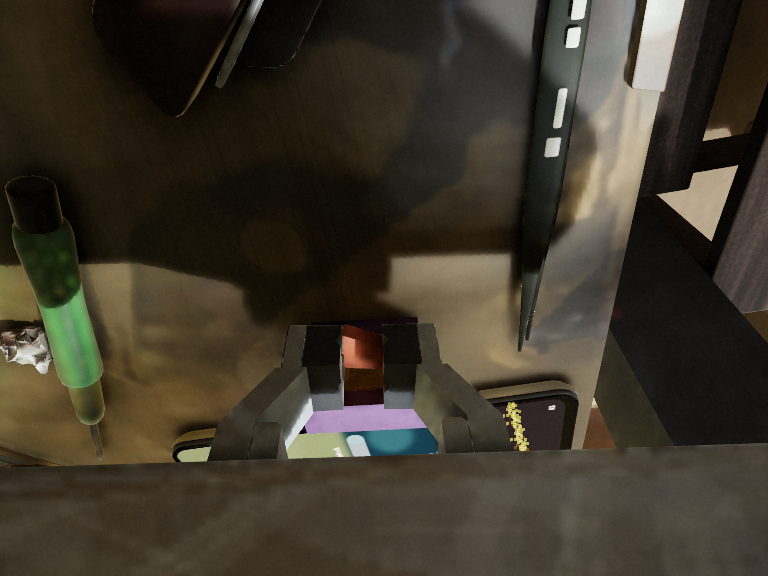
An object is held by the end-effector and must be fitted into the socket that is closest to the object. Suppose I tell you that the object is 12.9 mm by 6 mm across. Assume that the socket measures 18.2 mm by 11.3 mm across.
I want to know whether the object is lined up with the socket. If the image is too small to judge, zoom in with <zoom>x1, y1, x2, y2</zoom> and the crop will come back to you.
<zoom>310, 300, 430, 420</zoom>
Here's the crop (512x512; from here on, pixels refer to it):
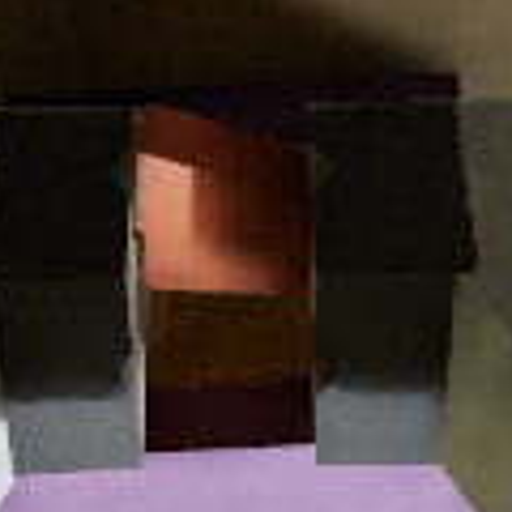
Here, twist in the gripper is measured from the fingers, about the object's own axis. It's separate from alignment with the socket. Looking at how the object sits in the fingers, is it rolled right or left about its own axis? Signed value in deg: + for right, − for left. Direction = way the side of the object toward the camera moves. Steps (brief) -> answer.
Across its leading end, its midline runs from [142, 264] to [318, 271]
Square in the fingers, that would run from [141, 273] to [319, 261]
So it's rolled about 8° left
Answer: -8
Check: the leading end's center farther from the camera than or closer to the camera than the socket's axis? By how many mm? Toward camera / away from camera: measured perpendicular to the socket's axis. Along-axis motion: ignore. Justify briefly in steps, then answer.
Leading end at [230, 267], socket at [260, 307]
Gap along the axis ≈ 2.3 mm
Pushed straight in, it lands at [232, 288]
Its miss has a component of 21.8 px farther from the camera
Scale that way ≈ 11.28 px/mm
Offset = 21.8 / 11.28 = 1.9 mm
Answer: 1.9 mm farther
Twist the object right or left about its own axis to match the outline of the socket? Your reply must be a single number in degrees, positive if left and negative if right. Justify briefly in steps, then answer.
Across its leading end, its midline runs from [142, 264] to [318, 271]
Matched to the socket, that would run from [141, 273] to [319, 262]
So it's rolled about 7° left
Answer: -7
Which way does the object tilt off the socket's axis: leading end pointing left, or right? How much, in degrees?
1° right
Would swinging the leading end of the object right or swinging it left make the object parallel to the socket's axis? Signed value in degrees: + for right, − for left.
-1
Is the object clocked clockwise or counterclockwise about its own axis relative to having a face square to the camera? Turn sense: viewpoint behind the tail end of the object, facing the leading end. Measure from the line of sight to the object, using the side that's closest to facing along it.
Clockwise
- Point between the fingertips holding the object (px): [225, 160]
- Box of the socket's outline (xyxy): [129, 241, 392, 377]
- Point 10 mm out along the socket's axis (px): [250, 212]
